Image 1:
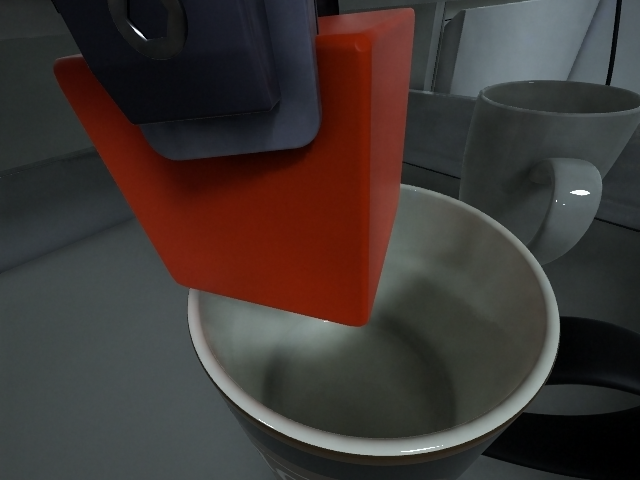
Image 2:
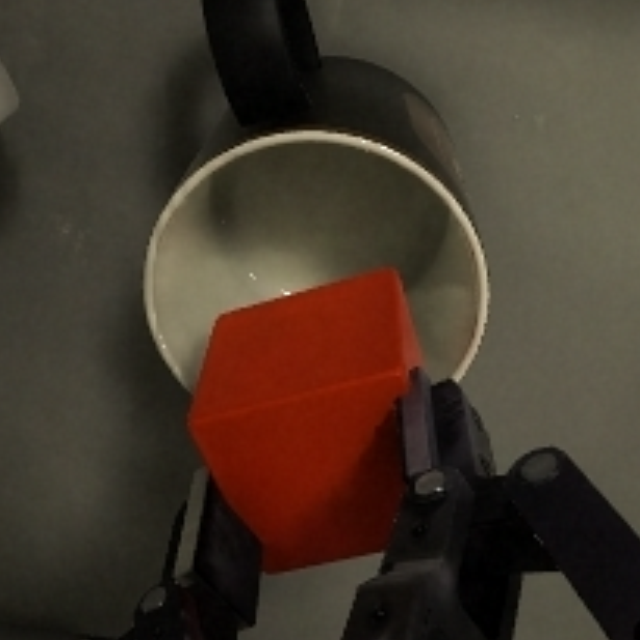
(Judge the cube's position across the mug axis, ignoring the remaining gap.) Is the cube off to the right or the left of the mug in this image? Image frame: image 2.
The right
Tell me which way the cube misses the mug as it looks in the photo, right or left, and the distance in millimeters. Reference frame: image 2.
Right, 6.8 millimeters
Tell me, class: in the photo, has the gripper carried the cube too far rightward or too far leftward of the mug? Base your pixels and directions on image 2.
It has carried it too far rightward.
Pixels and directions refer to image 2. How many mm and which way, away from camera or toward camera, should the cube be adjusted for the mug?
16.3 mm toward the camera.
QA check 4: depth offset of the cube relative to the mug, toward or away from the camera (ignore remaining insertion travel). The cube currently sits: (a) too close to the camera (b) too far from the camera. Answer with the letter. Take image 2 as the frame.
b
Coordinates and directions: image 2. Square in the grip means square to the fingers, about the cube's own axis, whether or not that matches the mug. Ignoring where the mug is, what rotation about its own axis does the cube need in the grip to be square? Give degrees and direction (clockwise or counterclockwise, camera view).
14° counterclockwise
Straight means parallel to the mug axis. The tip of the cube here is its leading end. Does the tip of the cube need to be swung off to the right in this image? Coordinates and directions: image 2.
Yes.
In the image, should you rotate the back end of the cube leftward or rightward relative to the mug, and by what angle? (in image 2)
Leftward, 2°
